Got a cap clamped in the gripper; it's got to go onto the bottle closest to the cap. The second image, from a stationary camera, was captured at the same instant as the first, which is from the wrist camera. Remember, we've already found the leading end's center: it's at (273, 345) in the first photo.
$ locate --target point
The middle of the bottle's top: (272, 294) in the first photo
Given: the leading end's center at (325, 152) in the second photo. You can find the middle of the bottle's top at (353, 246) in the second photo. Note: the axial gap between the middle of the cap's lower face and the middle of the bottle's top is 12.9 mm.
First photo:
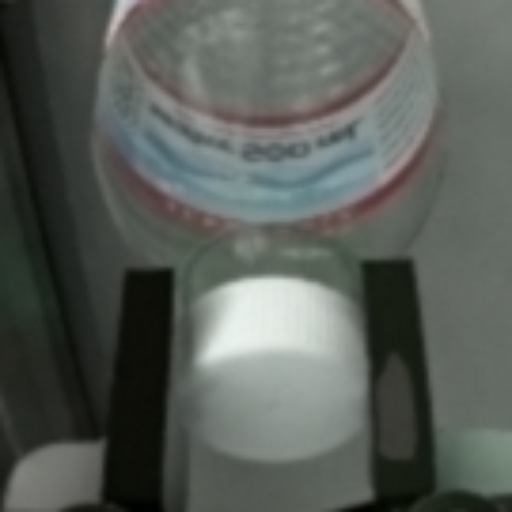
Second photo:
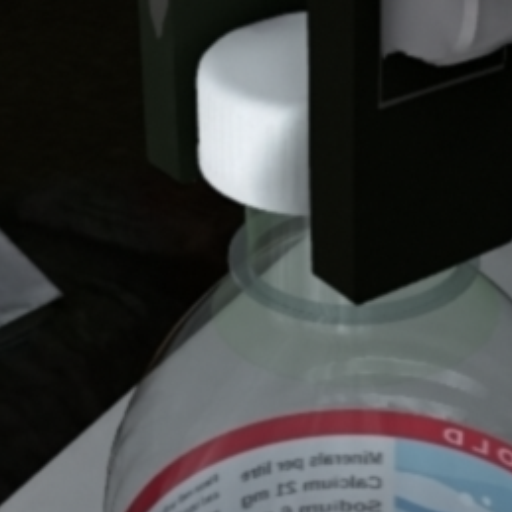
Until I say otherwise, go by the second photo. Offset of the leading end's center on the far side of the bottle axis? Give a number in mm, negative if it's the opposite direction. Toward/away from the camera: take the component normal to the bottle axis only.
-1.8
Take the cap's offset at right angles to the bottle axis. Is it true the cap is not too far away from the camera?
Yes
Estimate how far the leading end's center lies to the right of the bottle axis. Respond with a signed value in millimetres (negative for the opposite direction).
-2.8
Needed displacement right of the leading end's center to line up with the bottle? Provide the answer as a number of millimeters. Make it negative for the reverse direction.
2.8
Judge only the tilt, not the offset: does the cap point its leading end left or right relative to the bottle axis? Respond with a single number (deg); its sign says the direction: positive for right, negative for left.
0
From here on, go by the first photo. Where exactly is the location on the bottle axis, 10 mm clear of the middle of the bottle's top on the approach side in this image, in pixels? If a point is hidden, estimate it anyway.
(273, 345)
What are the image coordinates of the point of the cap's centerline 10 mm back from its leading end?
(274, 402)
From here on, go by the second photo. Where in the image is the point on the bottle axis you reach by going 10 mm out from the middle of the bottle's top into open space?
(352, 168)
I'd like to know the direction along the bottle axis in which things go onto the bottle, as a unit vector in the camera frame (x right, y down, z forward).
[0.08, 0.87, 0.49]
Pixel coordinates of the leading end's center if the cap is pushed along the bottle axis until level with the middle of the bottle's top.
(327, 255)
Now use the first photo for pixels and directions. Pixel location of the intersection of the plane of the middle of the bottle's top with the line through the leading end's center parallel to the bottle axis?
(272, 279)
